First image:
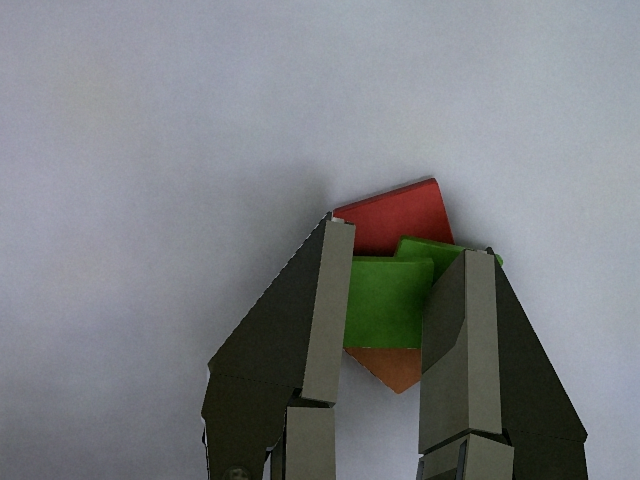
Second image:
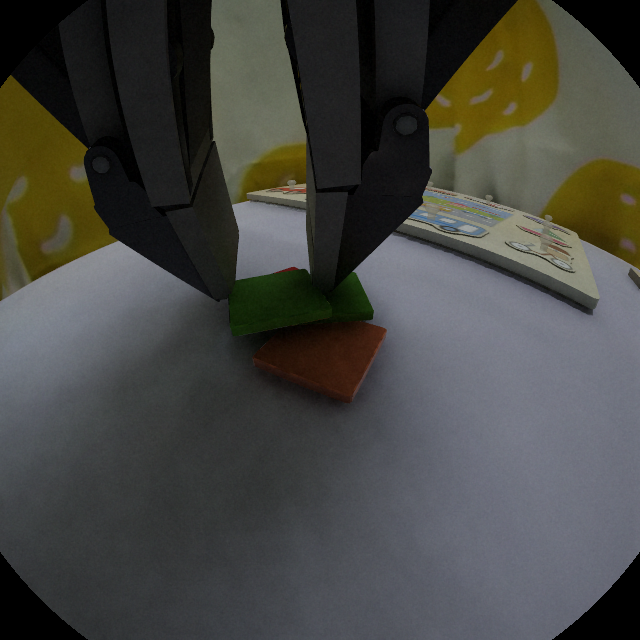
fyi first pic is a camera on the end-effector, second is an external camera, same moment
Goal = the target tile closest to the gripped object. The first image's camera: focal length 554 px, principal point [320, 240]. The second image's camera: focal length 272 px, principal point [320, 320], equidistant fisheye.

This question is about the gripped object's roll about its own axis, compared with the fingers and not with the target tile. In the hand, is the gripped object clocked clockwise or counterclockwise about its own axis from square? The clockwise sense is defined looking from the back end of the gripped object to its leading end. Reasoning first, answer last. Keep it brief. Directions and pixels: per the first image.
Across its leading end, its midline runs from [324, 299] to [427, 301]
Square in the fingers, that would run from [326, 290] to [425, 310]
So it's rolled about 12° counterclockwise
Answer: Counterclockwise

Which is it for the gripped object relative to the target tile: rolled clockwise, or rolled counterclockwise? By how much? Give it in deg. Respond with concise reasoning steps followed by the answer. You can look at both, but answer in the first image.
Across its leading end, its midline runs from [324, 299] to [427, 301]
Matched to the target tile, that would run from [326, 290] to [425, 310]
So it's rolled about 12° counterclockwise
Answer: 12° counterclockwise

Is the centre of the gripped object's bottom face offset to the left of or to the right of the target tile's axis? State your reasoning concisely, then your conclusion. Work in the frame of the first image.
Leading end at [376, 300], target tile at [436, 293]
Gap along the axis ≈ 0.3 mm
Pushed straight on, it lands at [375, 299]
Its miss has a component of 60.6 px left
Scale that way ≈ 4.04 px/mm
Offset = 60.6 / 4.04 = 15.0 mm
Answer: Left

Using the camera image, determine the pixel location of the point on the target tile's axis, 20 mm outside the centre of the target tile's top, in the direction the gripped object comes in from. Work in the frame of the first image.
[452, 345]

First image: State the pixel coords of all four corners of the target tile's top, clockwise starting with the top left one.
[401, 238], [505, 260], [467, 343], [372, 324]

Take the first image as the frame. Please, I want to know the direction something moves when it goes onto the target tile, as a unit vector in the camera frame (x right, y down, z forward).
[0.01, -0.48, 0.88]

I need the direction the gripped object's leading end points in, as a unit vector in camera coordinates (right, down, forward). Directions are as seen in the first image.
[0.02, -0.48, 0.88]

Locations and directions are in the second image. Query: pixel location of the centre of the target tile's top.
[322, 290]

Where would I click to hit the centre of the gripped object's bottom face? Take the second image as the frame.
[274, 302]

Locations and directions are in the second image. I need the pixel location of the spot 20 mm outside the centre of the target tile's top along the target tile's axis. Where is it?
[321, 226]

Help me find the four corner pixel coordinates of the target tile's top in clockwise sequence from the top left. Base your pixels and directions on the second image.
[281, 275], [355, 271], [375, 311], [278, 317]

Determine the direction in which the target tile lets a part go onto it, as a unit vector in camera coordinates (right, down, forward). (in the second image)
[0.02, 0.82, 0.57]

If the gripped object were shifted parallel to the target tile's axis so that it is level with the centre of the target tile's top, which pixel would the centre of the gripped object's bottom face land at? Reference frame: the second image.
[274, 302]
